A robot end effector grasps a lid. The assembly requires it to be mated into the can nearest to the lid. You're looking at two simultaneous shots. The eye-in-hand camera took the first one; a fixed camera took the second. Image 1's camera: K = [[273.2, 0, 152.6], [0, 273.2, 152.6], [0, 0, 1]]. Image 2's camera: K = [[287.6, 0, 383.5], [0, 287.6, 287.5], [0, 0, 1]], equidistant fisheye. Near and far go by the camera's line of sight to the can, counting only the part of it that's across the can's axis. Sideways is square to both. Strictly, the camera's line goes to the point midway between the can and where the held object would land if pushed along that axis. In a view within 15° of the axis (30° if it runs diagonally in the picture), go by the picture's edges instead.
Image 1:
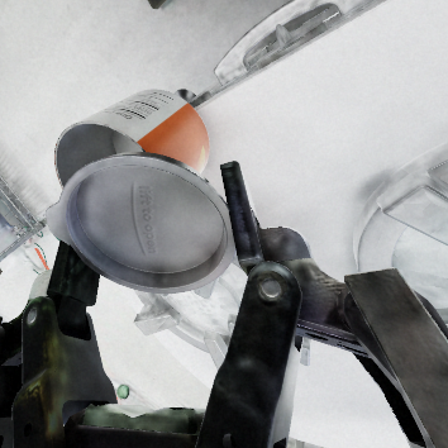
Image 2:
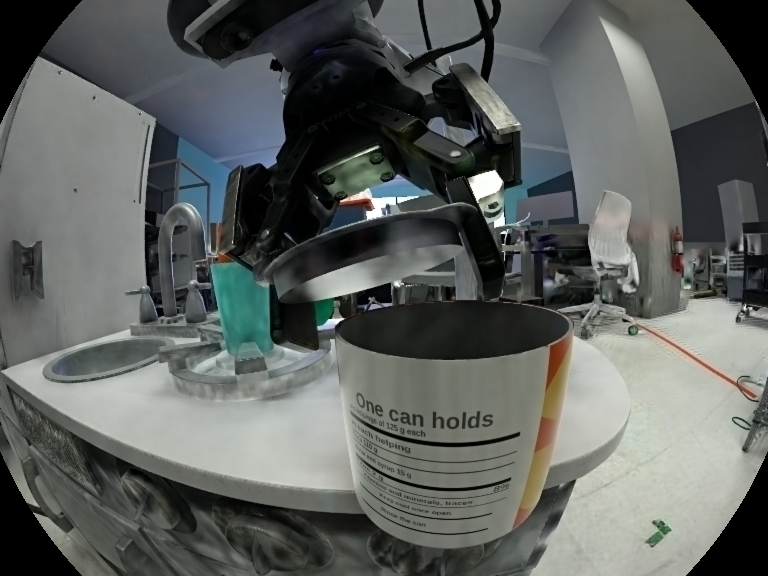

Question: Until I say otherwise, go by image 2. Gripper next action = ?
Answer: Swing the lid's tail end 14° right and 9° closer to the camera, pivoting on its leading end. Shift the lid 23 mm right and 15 mm closer to the camera. Then push it straight in.
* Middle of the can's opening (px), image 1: (107, 186)
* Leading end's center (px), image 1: (147, 219)
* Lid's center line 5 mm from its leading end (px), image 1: (144, 229)
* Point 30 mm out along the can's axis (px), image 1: (60, 227)
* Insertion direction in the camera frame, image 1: [0.46, -0.43, 0.77]
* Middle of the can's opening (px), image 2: (453, 320)
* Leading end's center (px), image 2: (372, 277)
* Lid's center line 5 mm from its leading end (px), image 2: (368, 263)
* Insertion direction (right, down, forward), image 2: [0.06, 0.99, 0.09]
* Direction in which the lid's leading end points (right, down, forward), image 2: [0.28, 0.96, -0.09]
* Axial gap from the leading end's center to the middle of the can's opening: 12 mm
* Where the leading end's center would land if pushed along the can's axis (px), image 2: (374, 314)
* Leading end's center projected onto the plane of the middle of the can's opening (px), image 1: (160, 202)
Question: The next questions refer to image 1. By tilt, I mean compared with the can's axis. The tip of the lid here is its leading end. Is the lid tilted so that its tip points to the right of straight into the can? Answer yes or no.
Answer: no
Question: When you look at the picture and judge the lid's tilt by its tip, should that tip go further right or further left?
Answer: The tip should go further right.
